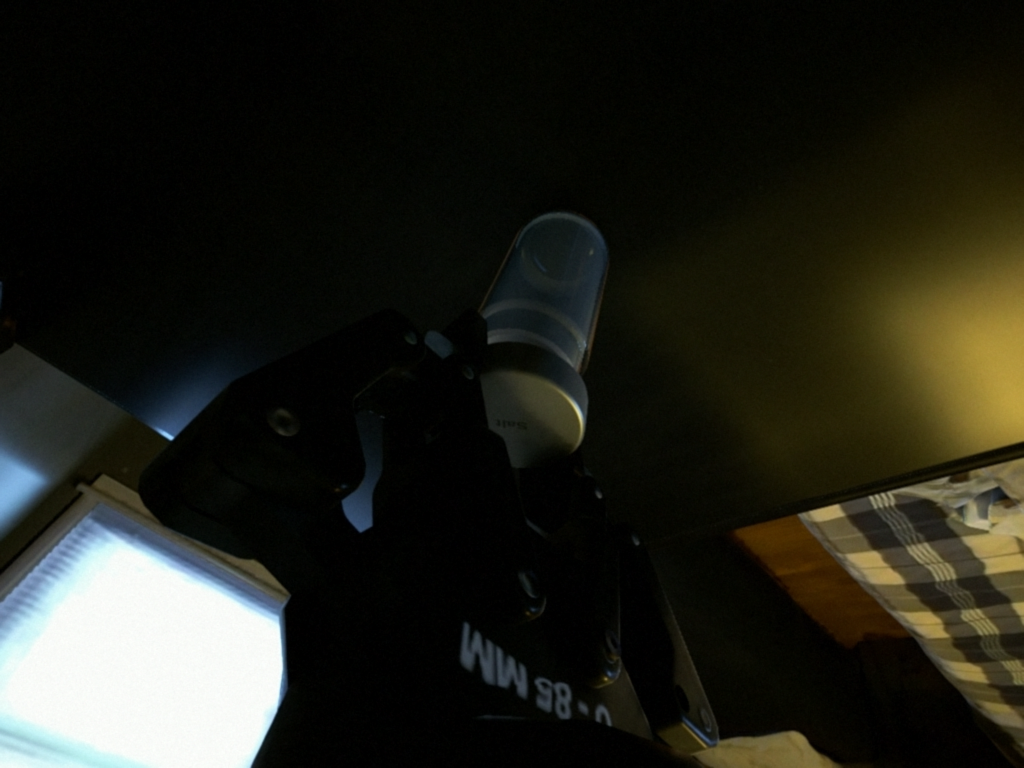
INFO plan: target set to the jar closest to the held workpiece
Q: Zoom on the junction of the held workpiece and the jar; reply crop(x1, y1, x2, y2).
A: crop(410, 240, 620, 450)
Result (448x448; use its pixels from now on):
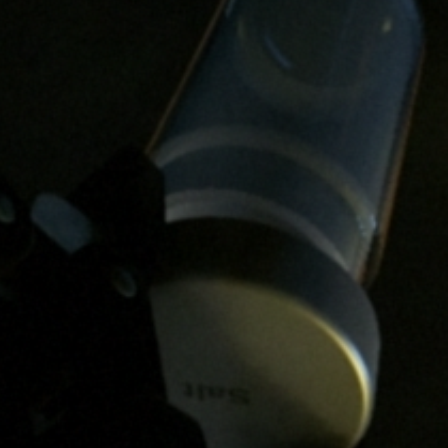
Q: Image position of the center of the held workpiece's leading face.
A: (232, 330)
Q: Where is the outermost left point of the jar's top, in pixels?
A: (127, 203)
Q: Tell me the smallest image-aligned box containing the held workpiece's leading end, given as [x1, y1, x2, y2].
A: [91, 214, 379, 427]
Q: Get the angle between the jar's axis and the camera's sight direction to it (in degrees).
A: 41°
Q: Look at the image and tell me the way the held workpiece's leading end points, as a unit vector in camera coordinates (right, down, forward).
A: [0.18, -0.67, 0.72]
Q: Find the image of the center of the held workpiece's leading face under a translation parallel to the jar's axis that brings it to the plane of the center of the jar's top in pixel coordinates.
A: (260, 248)
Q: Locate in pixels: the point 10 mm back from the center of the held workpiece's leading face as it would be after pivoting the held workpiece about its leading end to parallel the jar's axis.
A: (216, 376)
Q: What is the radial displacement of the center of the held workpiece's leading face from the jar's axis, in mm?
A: 2.1 mm
